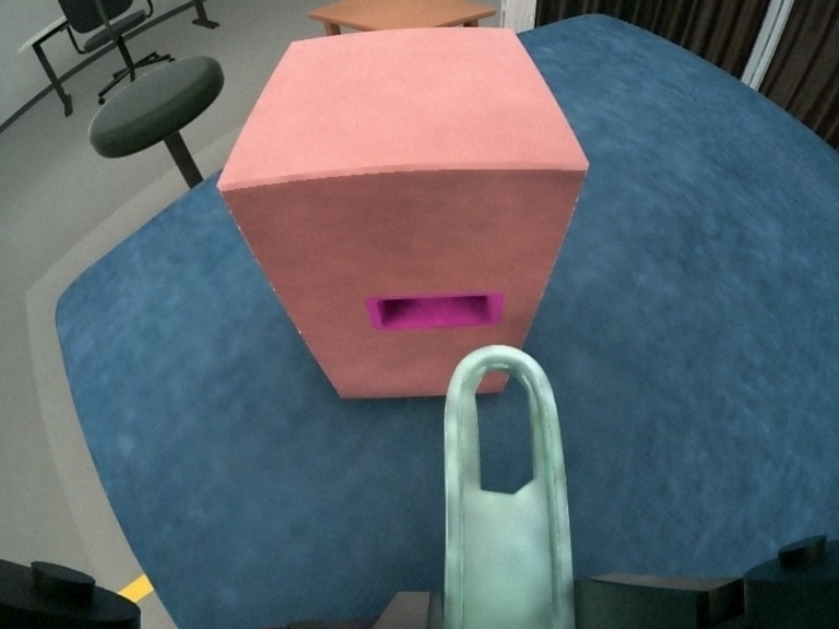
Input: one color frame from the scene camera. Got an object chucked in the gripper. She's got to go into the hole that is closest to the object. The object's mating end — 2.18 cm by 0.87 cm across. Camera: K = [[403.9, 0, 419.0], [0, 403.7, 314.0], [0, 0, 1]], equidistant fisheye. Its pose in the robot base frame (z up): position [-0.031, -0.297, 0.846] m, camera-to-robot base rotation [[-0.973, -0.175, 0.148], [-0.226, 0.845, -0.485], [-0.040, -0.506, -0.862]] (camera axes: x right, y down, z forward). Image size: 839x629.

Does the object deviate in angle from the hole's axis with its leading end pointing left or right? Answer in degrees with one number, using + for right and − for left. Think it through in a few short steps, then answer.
Leading end at (494, 352)
30 mm back along its center line: (506, 500)
If it were straight, that would be at (509, 500)
The difference has a component of 3.3 px left
At about 5.55 px/mm, that's 3.3 / 5.55 = 0.6 mm
Its tail end leans asin(0.6 / 30) = 1° that way, so its leading end points right
Final answer: 1

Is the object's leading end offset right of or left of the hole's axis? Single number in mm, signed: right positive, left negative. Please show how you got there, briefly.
Leading end at (494, 352), hole at (436, 312)
Gap along the axis ≈ 11.2 mm
Pushed straight in, it lands at (488, 305)
Its miss has a component of 52.5 px right
Scale that way ≈ 4.56 px/mm
Offset = 52.5 / 4.56 = 11.5 mm
Final answer: 11.5

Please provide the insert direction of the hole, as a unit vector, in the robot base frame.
[0.25, -0.97, 0.00]

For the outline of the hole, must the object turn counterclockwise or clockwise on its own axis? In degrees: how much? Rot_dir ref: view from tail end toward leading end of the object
1° counterclockwise

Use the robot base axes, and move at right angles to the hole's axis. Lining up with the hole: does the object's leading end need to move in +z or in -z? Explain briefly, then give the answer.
Move right ≈ -11.5 mm, along [-0.96, -0.25, 0.10]
Move away from the camera ≈ 0.8 mm, along [-0.10, -0.03, -0.99]
z: -11.5 × 0.1 + 0.8 × -0.99 = -1.9 mm
Final answer: -z

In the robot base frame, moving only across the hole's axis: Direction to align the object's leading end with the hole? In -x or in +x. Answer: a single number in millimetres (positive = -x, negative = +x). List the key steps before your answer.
Move right ≈ -11.5 mm, along [-0.96, -0.25, 0.10]
Move away from the camera ≈ 0.8 mm, along [-0.10, -0.03, -0.99]
x: -11.5 × -0.96 + 0.8 × -0.1 = 11.0 mm
Final answer: -11.0

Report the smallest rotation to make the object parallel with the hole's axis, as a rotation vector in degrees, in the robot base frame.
[-2, 0, 1]

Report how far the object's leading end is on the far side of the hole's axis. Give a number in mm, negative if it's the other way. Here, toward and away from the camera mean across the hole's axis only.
-0.8

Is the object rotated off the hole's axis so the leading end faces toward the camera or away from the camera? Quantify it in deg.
2° away

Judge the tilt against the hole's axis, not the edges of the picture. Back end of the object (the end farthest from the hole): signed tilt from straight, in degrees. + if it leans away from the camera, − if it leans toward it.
-2°

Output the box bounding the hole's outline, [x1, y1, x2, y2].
[375, 294, 495, 328]

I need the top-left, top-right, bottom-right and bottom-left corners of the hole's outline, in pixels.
(375, 300), (495, 294), (489, 323), (382, 328)

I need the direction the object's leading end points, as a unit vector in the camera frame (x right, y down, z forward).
[0.00, -0.85, 0.53]

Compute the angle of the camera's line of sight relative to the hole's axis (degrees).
59
